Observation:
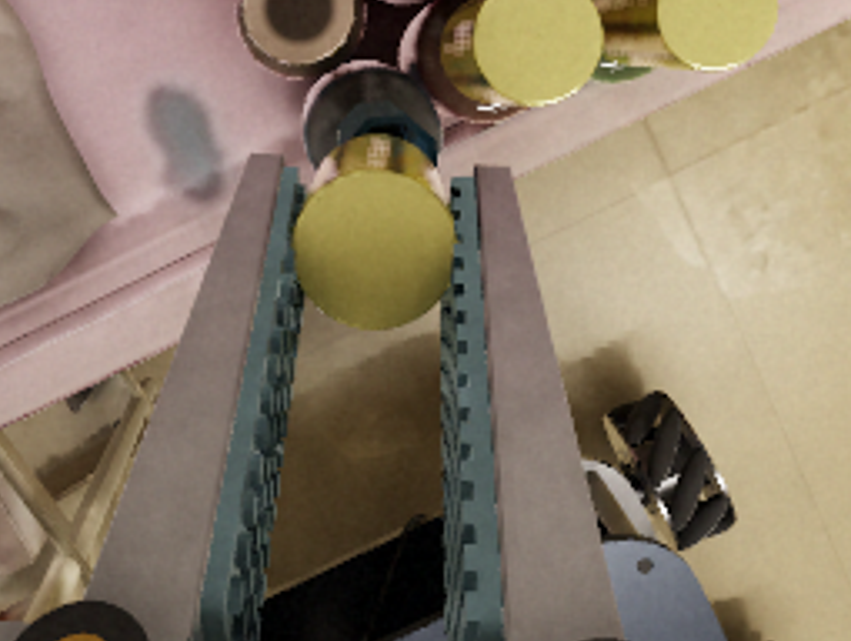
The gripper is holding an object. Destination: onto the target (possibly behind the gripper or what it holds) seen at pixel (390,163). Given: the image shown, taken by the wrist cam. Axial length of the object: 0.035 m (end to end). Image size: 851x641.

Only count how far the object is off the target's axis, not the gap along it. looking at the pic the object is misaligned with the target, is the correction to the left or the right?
to the right

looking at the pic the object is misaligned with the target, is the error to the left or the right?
to the left

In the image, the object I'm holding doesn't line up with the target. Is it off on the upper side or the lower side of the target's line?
lower

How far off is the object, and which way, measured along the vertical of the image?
5.4 mm toward the bottom

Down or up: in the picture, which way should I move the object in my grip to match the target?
up

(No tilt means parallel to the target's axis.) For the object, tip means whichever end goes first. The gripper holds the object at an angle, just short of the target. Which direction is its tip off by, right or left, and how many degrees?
Right, 5 degrees

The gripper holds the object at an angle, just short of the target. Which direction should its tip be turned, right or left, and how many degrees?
Left, 5 degrees
